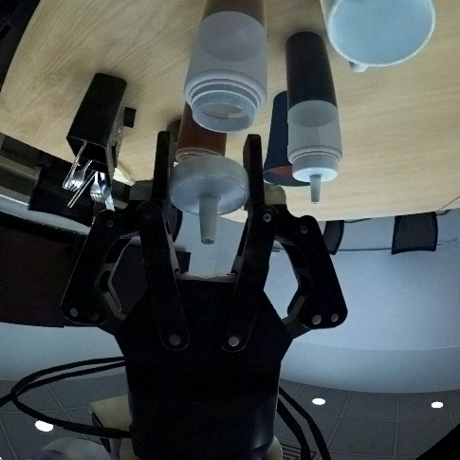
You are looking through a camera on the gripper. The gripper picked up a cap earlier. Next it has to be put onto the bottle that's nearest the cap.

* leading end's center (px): [208, 180]
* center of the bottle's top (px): [222, 119]
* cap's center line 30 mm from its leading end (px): [208, 234]
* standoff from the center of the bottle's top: 35 mm
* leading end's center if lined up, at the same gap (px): [215, 180]
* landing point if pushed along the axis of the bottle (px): [216, 120]
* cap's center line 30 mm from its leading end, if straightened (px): [200, 239]
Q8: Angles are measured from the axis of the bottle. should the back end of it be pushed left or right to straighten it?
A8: left
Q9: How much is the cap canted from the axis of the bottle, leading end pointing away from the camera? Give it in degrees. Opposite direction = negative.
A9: 20.6
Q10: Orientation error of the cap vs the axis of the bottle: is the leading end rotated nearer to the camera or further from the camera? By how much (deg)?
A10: further, 20.6°
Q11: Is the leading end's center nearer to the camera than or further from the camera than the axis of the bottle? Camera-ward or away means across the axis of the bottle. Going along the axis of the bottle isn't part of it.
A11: further
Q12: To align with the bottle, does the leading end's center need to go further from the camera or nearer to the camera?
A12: nearer
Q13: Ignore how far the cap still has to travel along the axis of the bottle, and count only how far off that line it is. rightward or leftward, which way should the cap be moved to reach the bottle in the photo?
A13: rightward
